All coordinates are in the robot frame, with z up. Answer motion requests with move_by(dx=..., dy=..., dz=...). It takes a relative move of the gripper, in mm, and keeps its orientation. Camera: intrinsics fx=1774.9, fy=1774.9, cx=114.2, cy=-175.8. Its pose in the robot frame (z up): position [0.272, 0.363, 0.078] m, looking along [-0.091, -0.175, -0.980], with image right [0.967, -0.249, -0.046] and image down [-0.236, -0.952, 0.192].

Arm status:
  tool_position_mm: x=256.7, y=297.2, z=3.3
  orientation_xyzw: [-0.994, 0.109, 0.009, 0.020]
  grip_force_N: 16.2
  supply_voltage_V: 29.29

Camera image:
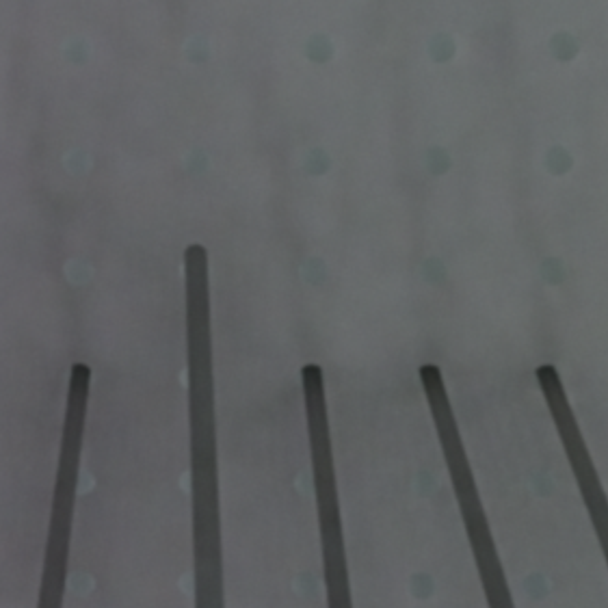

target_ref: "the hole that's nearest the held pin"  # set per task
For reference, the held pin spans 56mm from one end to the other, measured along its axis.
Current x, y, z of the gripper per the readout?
x=256.7, y=297.2, z=3.3

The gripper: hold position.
move_by(dx=0.0, dy=0.0, dz=0.0)

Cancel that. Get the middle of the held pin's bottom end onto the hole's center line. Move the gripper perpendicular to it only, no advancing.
move_by(dx=0.2, dy=0.4, dz=0.0)
